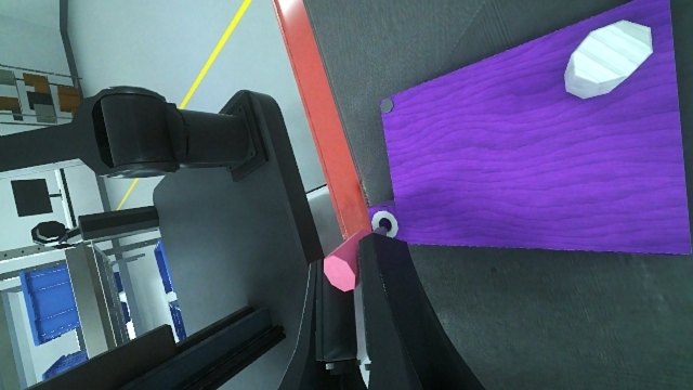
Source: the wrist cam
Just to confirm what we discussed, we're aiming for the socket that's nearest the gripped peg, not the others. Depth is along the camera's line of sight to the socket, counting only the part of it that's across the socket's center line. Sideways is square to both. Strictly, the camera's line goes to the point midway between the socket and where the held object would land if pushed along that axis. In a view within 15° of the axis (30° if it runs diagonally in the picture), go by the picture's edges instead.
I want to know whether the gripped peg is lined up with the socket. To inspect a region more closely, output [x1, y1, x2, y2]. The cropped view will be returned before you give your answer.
[330, 160, 440, 270]
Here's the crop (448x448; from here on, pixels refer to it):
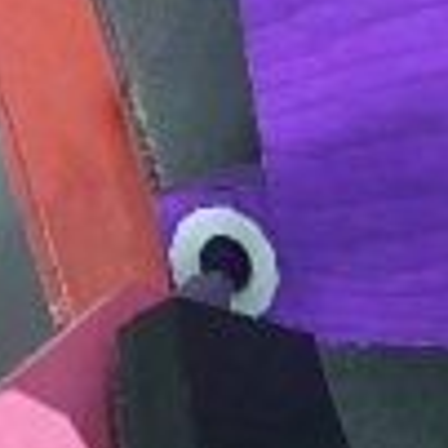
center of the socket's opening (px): [221, 266]
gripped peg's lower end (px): [221, 283]
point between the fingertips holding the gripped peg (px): [97, 378]
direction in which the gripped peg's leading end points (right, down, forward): [0.56, -0.32, 0.76]
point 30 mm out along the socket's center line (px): [114, 318]
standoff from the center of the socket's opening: 4 mm
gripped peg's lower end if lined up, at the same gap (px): [210, 271]
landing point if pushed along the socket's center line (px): [232, 277]
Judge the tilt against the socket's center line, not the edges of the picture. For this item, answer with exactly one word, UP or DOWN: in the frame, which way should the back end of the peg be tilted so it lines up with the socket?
UP
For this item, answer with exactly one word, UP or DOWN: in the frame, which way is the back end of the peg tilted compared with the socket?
DOWN
